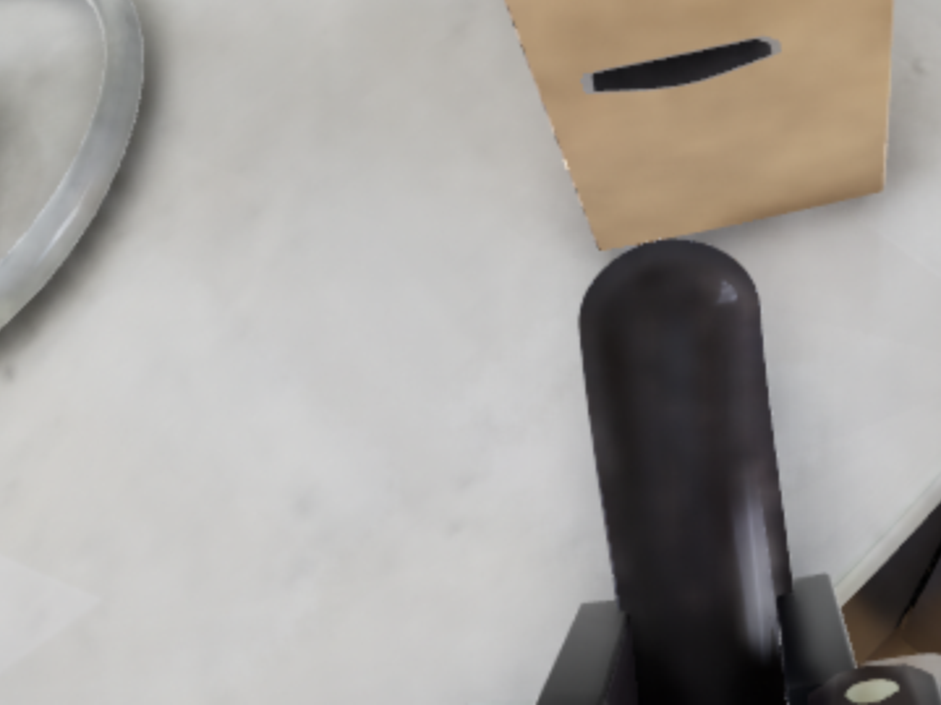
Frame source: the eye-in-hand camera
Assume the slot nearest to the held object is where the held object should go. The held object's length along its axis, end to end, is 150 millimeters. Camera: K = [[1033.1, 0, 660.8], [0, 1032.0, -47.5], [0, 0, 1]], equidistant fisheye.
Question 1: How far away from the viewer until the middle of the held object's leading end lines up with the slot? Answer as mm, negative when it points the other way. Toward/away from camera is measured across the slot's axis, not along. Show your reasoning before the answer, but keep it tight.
Leading end at (658, 243), slot at (682, 69)
Gap along the axis ≈ 18.7 mm
Pushed straight in, it lands at (641, 140)
Its miss has a component of 61.4 px away from the viewer
Scale that way ≈ 4.09 px/mm
Offset = 61.4 / 4.09 = 15.0 mm
Final answer: -15.0

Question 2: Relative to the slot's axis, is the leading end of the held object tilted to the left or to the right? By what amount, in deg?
right, 1°

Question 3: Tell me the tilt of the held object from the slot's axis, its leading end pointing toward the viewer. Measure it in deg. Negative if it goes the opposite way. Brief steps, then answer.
Leading end at (658, 243)
50 mm back along its center line: (712, 590)
If it were straight, that would be at (719, 584)
The difference has a component of 7.0 px away from the viewer
At about 1.45 px/mm, that's 7.0 / 1.45 = 4.8 mm
Its tail end leans asin(4.8 / 50) = 6° that way, so its leading end points toward the viewer
Final answer: 6

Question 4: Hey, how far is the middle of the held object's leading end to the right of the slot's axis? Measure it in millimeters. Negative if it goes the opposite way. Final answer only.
-7.9

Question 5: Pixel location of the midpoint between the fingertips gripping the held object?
(718, 657)

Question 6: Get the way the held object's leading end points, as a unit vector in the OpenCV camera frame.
[-0.13, -0.75, 0.65]
